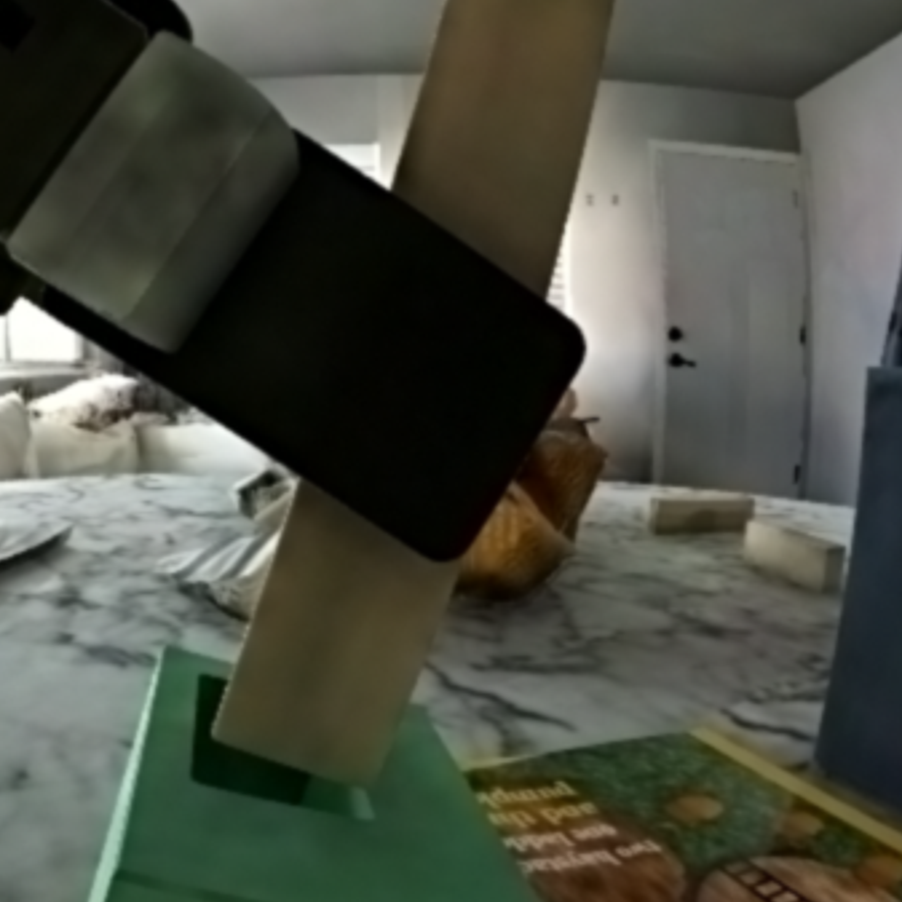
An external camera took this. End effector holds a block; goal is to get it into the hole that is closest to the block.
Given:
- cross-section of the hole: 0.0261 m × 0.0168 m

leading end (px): (300, 717)
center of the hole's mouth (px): (275, 738)
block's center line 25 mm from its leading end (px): (383, 485)
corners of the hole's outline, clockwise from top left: (198, 672), (335, 706), (375, 821), (190, 781)
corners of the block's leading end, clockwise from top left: (247, 656), (369, 697), (371, 794), (207, 741)
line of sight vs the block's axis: 67°
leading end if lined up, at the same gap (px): (283, 714)
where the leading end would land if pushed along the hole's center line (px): (291, 740)
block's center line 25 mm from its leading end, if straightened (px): (377, 483)
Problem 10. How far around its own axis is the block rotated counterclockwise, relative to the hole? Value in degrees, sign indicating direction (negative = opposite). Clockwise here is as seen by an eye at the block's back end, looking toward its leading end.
-10
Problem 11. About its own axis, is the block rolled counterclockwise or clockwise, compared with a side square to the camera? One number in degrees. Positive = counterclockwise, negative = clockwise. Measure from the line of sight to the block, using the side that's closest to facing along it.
+4
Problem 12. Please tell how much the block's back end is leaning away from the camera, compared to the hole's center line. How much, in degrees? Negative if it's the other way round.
-1
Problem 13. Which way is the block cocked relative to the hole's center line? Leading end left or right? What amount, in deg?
2° left
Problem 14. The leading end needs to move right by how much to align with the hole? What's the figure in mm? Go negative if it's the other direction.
-2
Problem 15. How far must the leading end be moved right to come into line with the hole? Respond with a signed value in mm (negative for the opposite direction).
-2
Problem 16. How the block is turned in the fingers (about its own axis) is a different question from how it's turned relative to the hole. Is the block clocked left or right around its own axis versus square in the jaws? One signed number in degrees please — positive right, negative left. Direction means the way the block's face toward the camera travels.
-8
